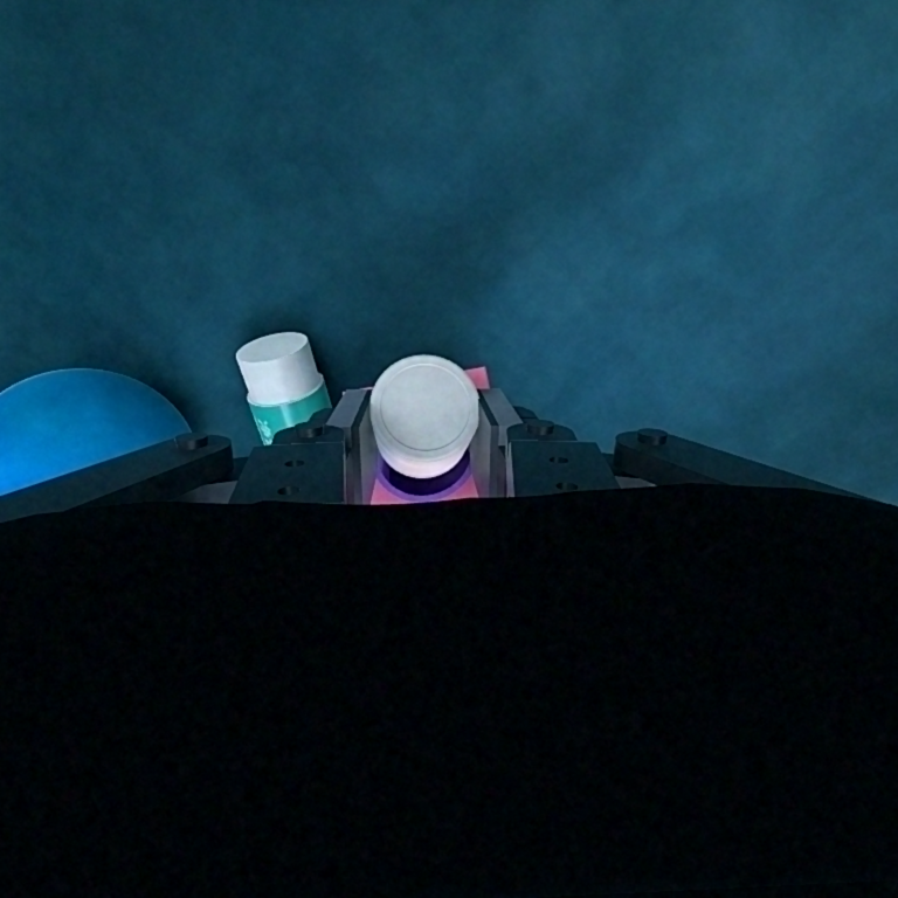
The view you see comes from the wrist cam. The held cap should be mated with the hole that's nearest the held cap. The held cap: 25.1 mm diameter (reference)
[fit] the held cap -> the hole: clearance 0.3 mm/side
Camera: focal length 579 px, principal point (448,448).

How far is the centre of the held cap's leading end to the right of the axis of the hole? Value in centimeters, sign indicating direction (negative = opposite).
0.12

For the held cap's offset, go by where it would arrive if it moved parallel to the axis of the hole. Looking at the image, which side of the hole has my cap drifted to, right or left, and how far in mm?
Right, 1.2 mm

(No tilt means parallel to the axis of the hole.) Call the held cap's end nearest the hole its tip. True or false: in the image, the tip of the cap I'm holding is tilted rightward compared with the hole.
False

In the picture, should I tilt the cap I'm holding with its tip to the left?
No

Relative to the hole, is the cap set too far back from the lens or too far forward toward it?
Too far back from the lens, 3.6 mm.

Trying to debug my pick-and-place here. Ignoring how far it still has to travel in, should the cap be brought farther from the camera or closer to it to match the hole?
Closer

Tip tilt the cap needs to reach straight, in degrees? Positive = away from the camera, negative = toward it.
-17°

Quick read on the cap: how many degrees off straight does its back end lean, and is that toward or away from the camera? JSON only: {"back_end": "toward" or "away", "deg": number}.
{"back_end": "toward", "deg": 17}
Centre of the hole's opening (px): (424,451)
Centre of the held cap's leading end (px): (422,432)
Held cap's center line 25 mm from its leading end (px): (425,407)
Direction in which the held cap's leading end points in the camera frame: [-0.07, 0.19, 0.98]
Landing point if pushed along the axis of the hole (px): (424,438)
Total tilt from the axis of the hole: 18°
